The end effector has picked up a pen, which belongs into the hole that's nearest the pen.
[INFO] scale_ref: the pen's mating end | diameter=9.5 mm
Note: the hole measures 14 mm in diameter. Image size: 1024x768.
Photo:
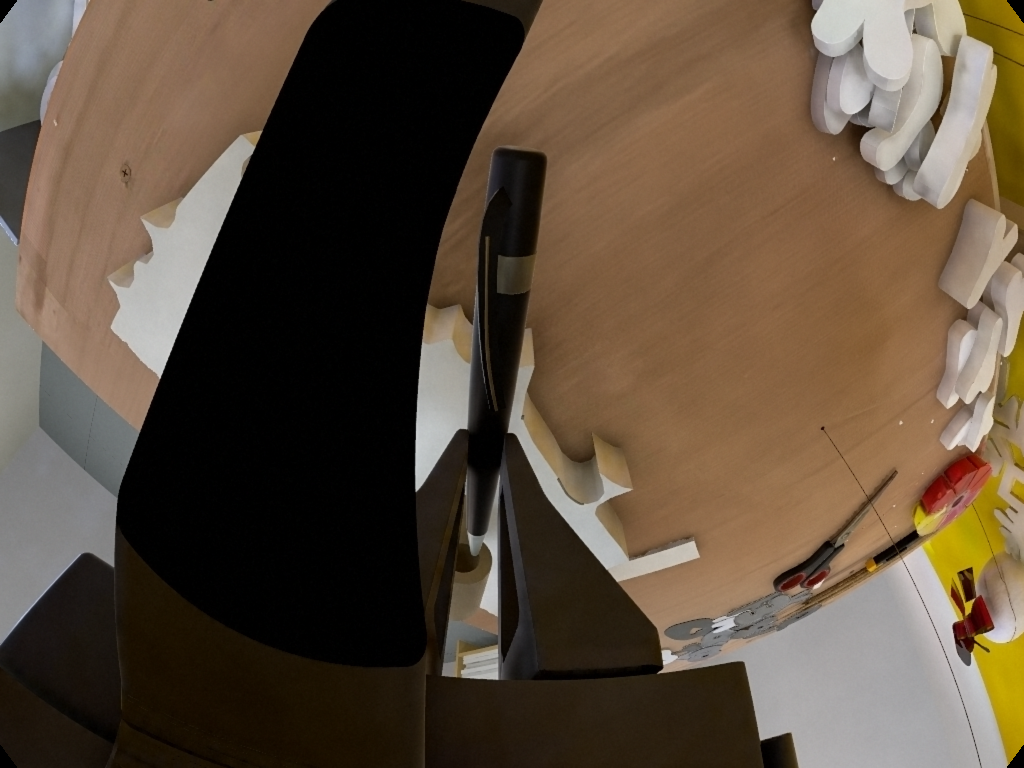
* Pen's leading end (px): (474, 554)
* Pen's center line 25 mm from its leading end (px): (477, 520)
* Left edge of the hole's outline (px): (445, 554)
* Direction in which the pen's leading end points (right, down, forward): [-0.11, 0.79, 0.60]

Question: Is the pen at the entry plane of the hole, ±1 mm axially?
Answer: Yes
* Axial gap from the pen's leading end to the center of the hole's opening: 0.4 mm
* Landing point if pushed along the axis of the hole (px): (474, 554)
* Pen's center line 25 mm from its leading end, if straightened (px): (482, 519)

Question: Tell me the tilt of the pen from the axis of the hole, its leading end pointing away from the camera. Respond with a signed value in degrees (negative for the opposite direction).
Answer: 1.3

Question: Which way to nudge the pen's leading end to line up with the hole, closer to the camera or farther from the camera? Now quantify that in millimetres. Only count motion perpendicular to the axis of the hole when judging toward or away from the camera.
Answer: 2.7 mm closer

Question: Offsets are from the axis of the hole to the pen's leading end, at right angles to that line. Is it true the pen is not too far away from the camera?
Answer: No

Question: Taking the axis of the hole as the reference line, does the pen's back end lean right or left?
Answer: Left
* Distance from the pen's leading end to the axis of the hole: 5.2 mm
